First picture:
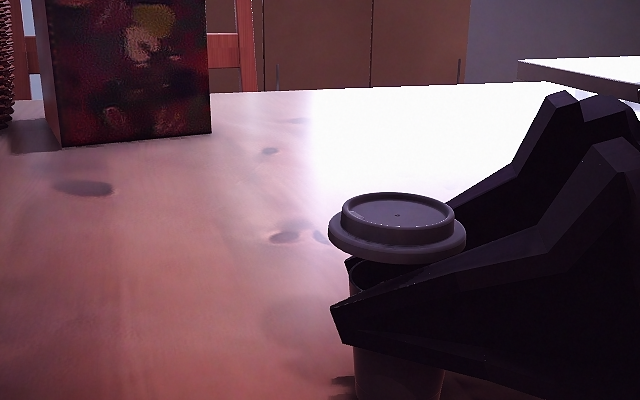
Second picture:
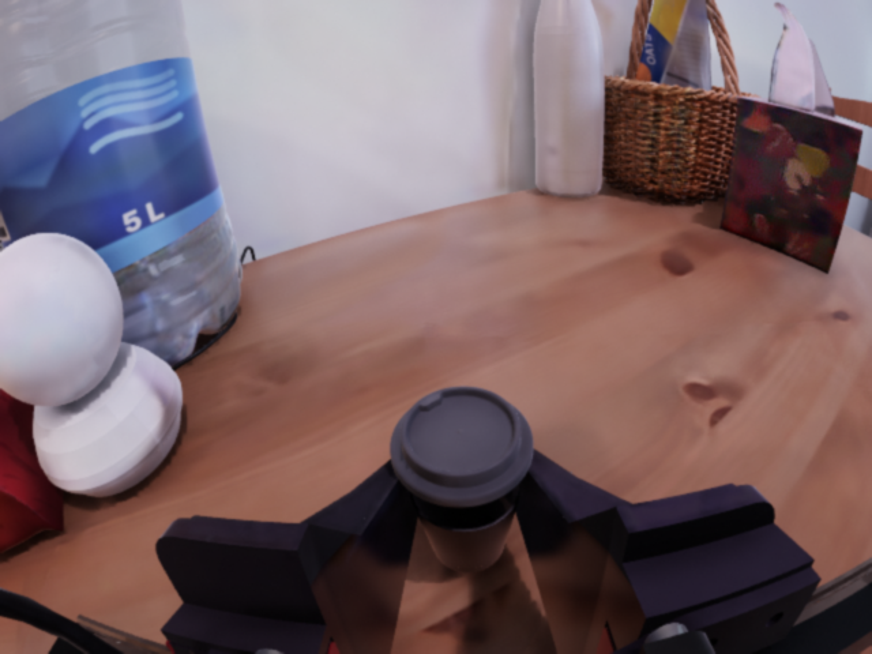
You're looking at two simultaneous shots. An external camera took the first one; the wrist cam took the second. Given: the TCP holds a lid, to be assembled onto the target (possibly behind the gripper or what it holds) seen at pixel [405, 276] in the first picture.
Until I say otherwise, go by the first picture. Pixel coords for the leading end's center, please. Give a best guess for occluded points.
(395, 236)

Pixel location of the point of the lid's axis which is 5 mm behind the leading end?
(397, 219)

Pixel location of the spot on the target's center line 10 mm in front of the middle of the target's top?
(407, 242)

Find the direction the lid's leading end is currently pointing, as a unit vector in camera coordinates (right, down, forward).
[-0.03, 0.95, 0.32]

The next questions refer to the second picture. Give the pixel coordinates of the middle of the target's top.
(465, 482)

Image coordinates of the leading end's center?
(461, 447)

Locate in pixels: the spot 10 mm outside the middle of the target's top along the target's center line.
(463, 460)

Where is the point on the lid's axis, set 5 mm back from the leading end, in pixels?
(460, 434)

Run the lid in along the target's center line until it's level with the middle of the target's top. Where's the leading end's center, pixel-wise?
(463, 473)

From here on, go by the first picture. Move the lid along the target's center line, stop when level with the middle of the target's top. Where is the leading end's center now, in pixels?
(393, 276)

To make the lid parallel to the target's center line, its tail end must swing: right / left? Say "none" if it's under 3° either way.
none

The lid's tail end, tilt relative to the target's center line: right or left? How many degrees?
right, 1°

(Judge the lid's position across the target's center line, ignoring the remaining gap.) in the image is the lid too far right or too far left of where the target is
too far left

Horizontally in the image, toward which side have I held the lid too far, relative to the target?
The left.

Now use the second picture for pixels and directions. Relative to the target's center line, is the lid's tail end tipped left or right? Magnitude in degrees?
0°
